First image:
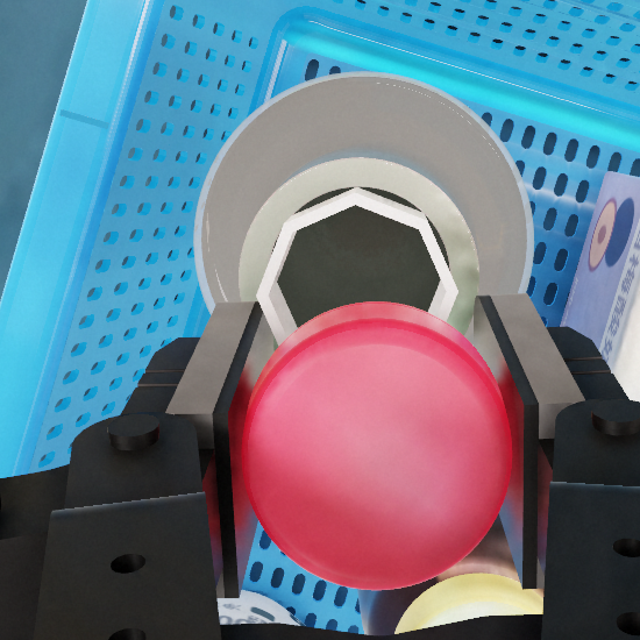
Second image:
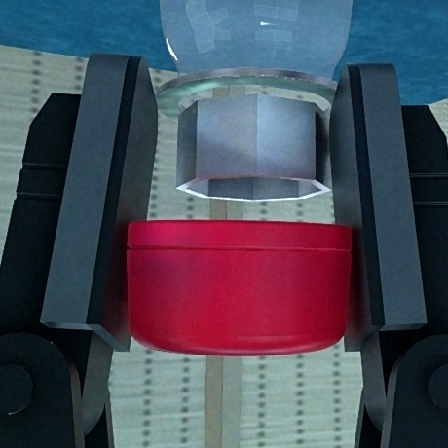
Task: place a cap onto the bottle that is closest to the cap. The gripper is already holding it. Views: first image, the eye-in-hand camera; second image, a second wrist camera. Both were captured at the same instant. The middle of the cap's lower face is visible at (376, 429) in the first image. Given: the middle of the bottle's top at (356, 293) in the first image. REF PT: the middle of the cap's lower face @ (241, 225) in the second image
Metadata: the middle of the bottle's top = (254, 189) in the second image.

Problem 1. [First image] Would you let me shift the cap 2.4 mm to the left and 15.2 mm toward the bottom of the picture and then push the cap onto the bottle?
Not yet. That move goes the wrong way. Swing the cap's rear end 4° toward the bottom of the picture, pivoting on its leading end. Shift the cap 2.4 mm to the left and 15.2 mm toward the top of the picture. Then push it straight on.
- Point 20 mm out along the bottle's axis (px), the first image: (353, 321)
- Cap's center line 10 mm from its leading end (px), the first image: (376, 446)
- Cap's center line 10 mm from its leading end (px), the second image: (239, 298)
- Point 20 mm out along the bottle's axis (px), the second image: (253, 313)
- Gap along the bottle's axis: 7.8 mm
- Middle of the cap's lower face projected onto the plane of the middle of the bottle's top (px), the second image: (242, 170)
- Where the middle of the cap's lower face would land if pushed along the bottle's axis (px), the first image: (376, 412)
